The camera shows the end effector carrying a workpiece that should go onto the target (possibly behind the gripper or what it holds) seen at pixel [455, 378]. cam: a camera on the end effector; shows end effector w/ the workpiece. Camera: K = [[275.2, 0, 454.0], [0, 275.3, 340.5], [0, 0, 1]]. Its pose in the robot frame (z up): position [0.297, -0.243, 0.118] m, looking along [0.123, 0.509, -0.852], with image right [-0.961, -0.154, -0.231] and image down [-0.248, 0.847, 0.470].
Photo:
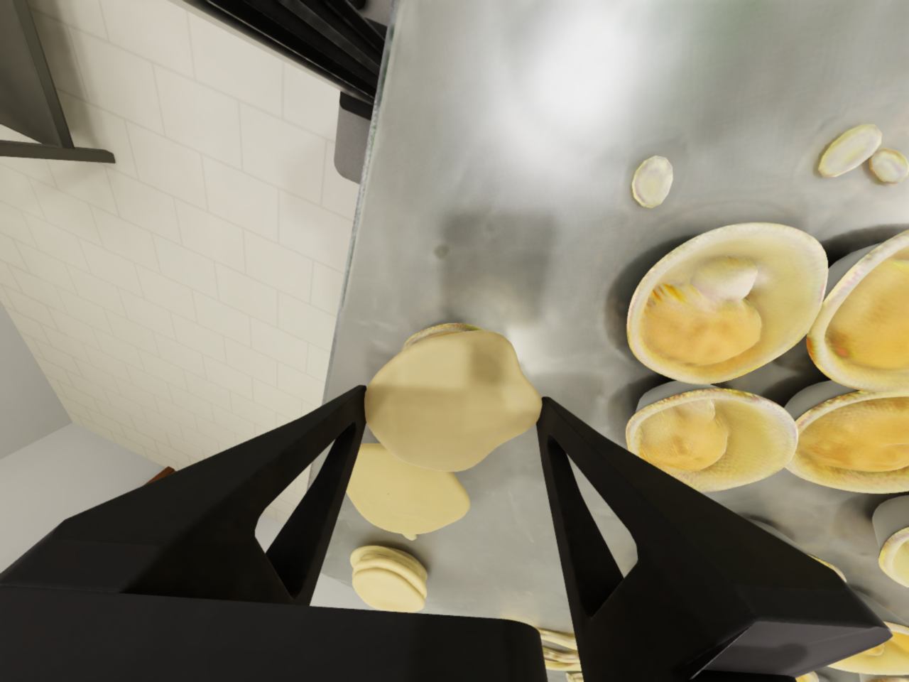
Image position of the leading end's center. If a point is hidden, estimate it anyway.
(457, 396)

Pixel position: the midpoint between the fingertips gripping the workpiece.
(453, 402)

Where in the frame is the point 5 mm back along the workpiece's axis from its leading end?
(457, 404)

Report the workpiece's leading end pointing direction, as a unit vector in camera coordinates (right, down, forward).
[0.03, -0.48, 0.87]

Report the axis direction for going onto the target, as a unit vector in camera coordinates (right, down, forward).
[0.23, -0.47, 0.85]

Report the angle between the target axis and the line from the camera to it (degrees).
38°

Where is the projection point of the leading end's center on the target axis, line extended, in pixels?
(450, 391)

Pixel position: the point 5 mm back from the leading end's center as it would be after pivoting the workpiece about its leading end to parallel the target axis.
(454, 404)

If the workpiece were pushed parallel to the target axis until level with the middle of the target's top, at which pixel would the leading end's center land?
(462, 382)

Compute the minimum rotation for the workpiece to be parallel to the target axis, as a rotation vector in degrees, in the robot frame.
[-2, 11, 0]

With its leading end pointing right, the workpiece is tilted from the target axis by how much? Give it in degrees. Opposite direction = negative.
-11

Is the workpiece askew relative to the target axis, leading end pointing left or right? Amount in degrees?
Left, 11°

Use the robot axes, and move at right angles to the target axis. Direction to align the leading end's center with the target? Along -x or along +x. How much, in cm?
+x, 0.3 cm

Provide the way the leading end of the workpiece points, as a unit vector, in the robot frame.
[0.20, 0.03, -0.98]

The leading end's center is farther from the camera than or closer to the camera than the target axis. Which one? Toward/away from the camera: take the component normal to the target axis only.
Farther

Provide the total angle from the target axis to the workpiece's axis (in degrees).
12°
